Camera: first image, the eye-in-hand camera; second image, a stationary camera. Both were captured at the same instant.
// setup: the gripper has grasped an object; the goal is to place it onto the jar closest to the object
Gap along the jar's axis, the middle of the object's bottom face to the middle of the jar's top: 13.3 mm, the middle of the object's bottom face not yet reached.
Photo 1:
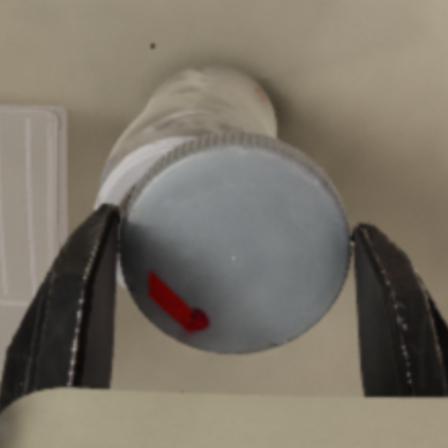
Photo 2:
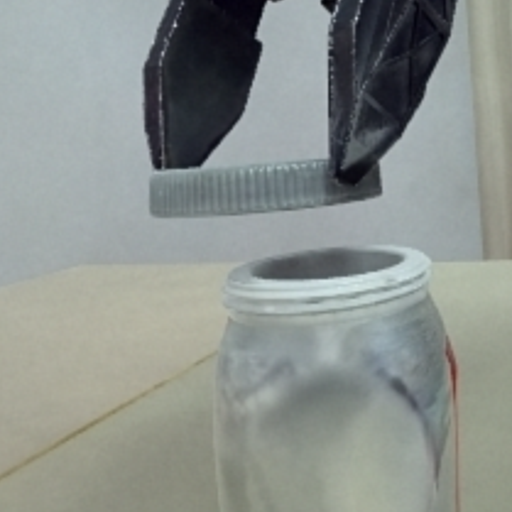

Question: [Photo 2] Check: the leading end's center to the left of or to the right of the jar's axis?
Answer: left
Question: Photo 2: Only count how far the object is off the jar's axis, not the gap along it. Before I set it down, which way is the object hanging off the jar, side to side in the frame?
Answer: Left
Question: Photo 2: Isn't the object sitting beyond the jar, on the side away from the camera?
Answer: Yes
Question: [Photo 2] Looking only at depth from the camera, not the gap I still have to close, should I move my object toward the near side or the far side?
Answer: Toward the near side.
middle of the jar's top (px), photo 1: [183, 233]
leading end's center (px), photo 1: [235, 241]
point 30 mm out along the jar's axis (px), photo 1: [170, 287]
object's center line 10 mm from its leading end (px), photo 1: [234, 259]
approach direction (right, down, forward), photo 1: [-0.05, -0.43, 0.90]
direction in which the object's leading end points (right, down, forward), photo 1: [-0.07, -0.45, 0.89]
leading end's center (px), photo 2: [271, 204]
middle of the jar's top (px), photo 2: [329, 262]
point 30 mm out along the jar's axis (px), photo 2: [321, 127]
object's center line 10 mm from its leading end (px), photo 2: [268, 160]
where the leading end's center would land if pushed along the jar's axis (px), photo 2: [274, 263]
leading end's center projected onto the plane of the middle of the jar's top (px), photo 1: [236, 220]
